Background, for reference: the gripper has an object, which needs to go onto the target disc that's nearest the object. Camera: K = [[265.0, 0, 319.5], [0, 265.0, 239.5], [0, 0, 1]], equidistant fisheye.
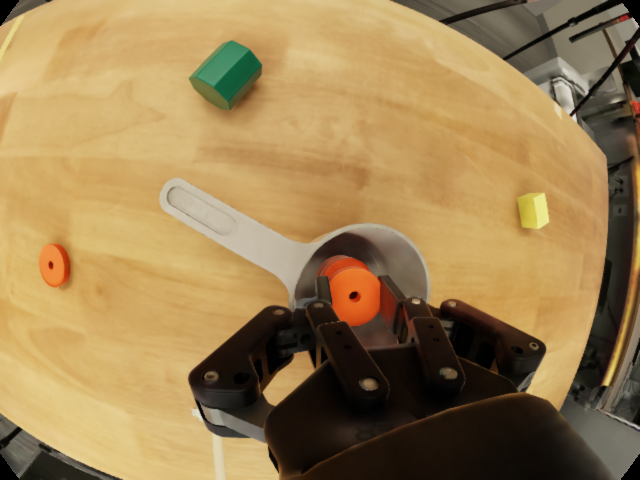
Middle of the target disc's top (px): (347, 285)
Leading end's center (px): (351, 294)
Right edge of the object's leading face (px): (379, 293)
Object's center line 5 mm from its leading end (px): (353, 296)
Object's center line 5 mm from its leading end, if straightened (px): (354, 296)
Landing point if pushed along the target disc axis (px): (347, 291)

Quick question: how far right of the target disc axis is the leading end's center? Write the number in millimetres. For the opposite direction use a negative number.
-0.1

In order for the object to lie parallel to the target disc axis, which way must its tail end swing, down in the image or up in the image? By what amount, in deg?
3° down

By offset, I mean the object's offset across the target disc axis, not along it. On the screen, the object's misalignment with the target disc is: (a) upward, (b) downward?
(b) downward

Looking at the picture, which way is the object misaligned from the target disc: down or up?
Down
